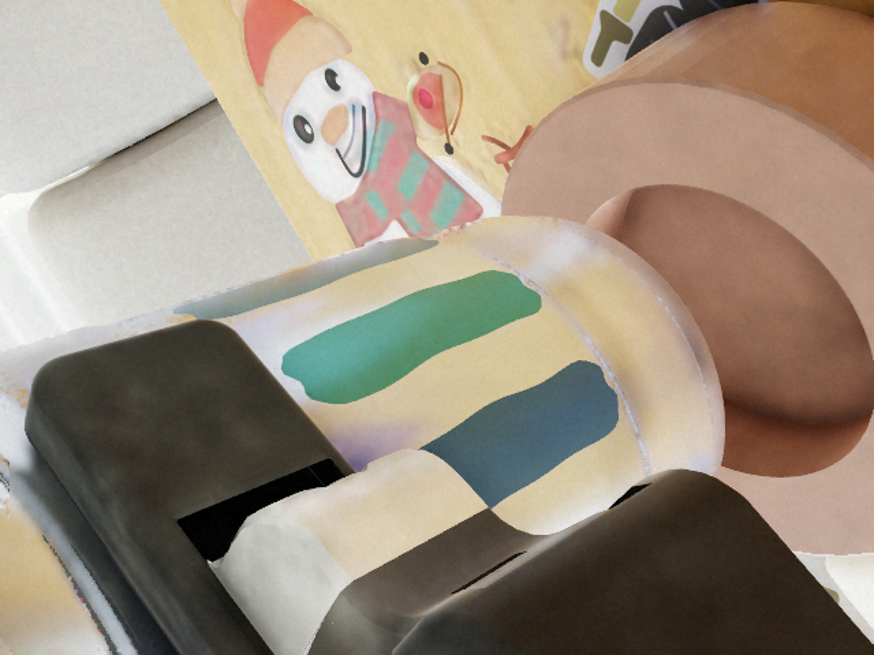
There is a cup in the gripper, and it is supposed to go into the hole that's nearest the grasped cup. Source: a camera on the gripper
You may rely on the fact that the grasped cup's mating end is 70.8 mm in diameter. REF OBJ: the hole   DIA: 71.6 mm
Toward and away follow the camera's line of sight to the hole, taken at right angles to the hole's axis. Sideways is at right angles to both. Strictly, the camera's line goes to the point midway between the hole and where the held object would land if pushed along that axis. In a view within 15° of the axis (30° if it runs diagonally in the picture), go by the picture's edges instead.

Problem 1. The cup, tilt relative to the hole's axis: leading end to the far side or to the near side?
Far side
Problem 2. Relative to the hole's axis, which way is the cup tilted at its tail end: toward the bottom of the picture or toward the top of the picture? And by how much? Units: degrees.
Up, 6°
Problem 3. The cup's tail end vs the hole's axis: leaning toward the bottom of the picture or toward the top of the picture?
Up
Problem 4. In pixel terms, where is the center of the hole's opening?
[707, 338]
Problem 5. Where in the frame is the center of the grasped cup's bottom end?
[565, 385]
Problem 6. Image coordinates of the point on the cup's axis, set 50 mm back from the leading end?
[378, 501]
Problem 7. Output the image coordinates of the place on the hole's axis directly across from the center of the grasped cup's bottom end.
[595, 446]
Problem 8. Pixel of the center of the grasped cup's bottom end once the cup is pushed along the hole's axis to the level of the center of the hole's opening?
[682, 281]
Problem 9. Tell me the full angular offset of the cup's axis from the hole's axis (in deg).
15°
